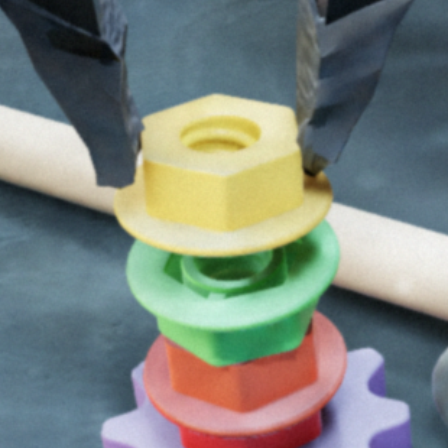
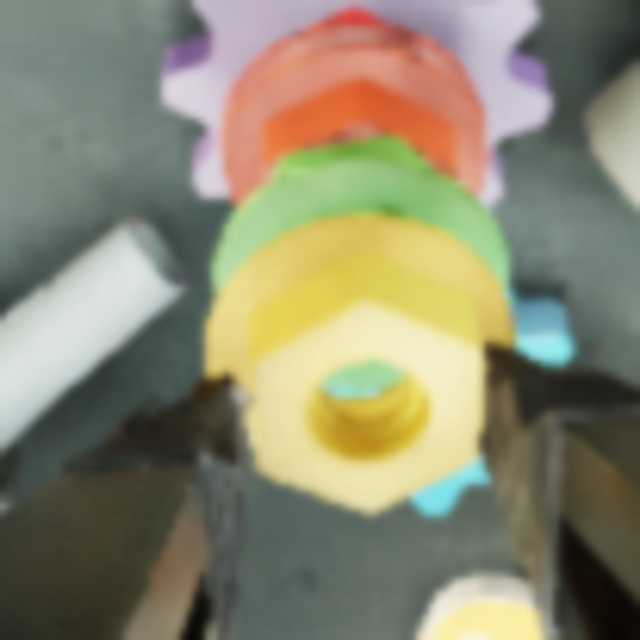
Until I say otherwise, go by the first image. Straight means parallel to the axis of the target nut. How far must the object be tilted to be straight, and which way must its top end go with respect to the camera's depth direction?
8 degrees, top end toward the camera
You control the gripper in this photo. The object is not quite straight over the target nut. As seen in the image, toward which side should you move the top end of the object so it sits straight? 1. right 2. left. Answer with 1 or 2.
2
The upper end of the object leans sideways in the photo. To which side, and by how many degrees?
Right, 4°
